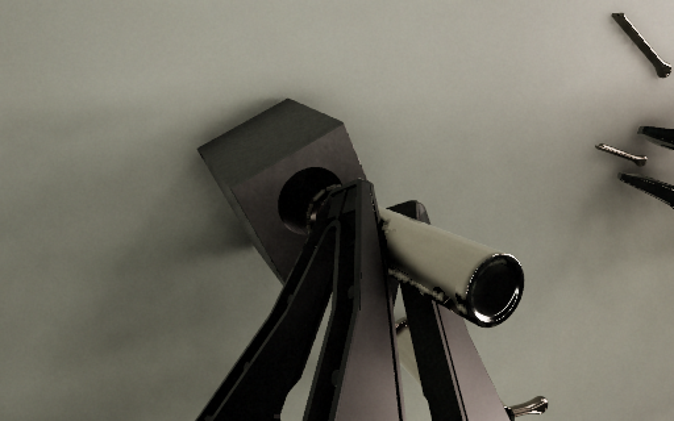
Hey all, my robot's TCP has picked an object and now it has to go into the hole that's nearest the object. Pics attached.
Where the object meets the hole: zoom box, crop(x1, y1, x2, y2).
crop(210, 111, 520, 421)
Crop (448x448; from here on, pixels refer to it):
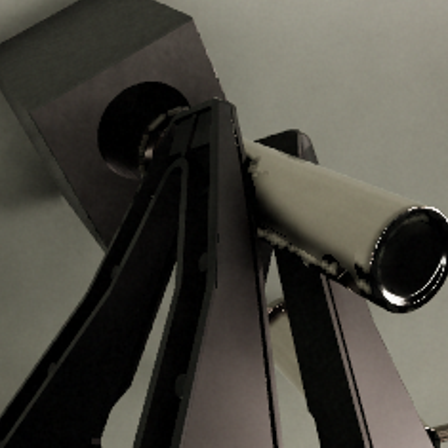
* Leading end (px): (177, 151)
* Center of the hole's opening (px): (146, 131)
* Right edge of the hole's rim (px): (193, 124)
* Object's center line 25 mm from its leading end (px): (246, 183)
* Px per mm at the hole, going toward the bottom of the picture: 4.6
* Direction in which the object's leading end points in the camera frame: [-0.46, -0.20, 0.86]
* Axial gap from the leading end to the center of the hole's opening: 0.0081 m
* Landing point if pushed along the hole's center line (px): (161, 138)
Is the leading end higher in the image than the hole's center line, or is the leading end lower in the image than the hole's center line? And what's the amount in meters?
0.0020 m lower
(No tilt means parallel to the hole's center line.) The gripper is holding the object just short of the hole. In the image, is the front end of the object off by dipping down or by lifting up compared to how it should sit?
down
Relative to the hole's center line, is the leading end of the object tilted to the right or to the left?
Left
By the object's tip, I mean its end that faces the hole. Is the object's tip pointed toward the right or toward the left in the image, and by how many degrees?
Toward the left, 3°
